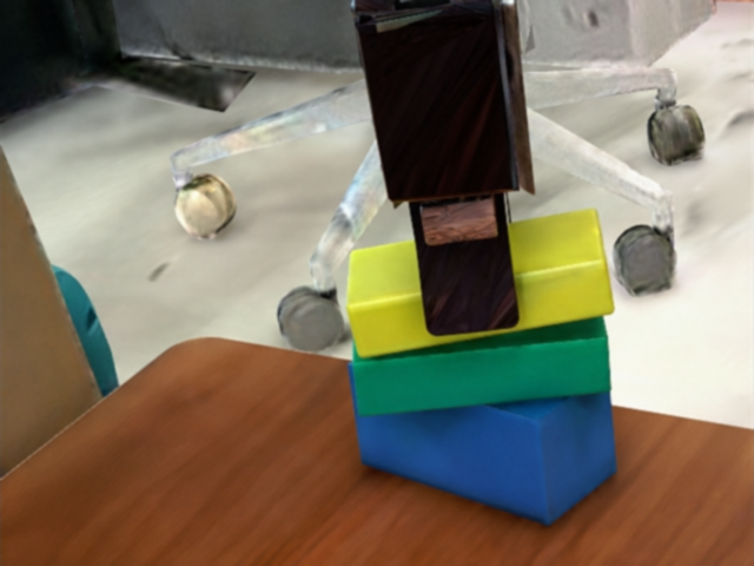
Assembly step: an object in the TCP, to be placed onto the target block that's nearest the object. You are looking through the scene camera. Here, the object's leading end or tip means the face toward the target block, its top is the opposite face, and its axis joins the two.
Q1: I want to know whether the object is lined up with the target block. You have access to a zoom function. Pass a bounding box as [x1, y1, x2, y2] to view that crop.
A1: [270, 70, 710, 510]
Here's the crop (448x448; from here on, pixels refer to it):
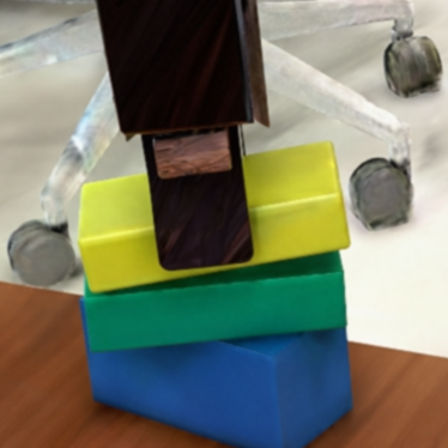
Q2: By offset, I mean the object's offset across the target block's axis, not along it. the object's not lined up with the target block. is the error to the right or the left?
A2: to the right
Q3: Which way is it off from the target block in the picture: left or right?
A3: Right
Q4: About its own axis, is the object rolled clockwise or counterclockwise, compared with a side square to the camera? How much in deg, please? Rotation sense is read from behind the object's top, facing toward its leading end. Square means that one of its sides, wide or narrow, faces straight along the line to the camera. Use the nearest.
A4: 4 deg clockwise
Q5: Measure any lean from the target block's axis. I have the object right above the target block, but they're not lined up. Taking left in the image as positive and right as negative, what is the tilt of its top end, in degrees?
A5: 5°
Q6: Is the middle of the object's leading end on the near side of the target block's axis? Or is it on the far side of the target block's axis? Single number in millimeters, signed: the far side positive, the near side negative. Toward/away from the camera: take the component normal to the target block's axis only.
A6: -5
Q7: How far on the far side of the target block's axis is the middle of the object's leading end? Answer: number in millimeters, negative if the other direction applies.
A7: -5
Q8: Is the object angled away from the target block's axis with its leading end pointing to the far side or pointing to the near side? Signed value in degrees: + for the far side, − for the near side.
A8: 1
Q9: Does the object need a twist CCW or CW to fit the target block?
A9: It needs a 2° twist CCW.
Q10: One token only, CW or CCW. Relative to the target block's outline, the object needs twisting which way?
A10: CCW
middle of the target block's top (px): (210, 257)
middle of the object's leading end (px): (218, 244)
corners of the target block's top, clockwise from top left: (83, 244), (333, 218), (344, 271), (83, 298)
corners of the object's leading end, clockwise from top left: (94, 237), (342, 193), (352, 250), (90, 296)
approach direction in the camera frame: [0.11, 0.90, 0.43]
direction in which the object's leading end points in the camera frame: [0.21, 0.88, 0.43]
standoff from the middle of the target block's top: 6 mm
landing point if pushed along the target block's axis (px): (221, 265)
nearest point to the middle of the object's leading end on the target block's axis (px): (208, 236)
